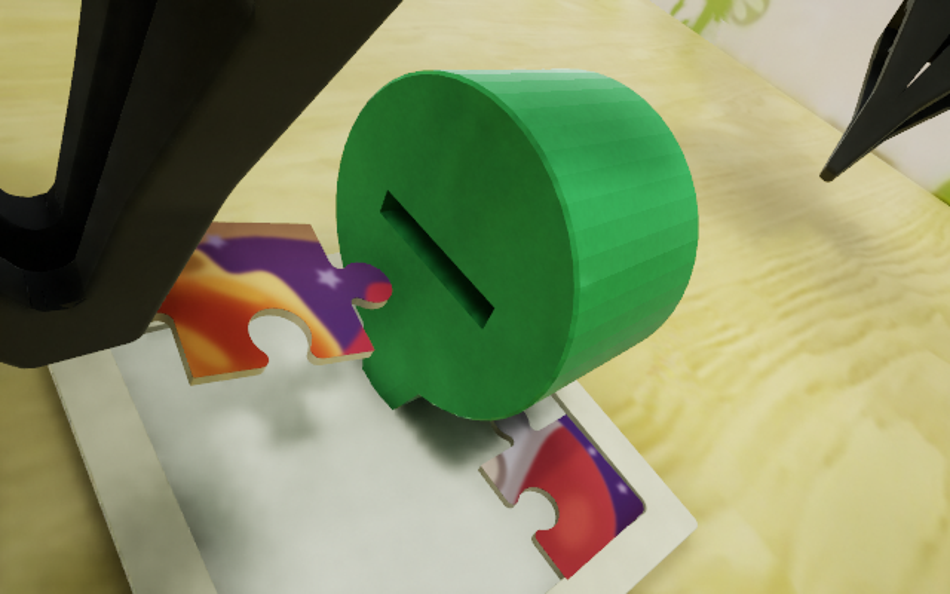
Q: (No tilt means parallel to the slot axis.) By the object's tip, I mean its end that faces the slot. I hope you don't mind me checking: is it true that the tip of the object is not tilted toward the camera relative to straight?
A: Yes
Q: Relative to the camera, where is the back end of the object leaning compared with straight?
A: Toward the camera
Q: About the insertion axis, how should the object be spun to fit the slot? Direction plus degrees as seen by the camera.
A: CCW 5°
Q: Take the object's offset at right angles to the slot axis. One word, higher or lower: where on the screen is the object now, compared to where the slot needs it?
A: lower
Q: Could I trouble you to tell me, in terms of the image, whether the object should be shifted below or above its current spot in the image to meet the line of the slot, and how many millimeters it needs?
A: Above, 3 mm
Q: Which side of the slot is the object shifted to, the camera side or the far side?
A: The far side, 7 mm.
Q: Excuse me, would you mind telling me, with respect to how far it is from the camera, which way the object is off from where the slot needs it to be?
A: Too far from the camera
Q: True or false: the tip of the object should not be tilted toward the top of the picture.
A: False
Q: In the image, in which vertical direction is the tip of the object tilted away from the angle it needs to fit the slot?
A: Down
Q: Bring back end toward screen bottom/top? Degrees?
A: Toward screen bottom, 11°
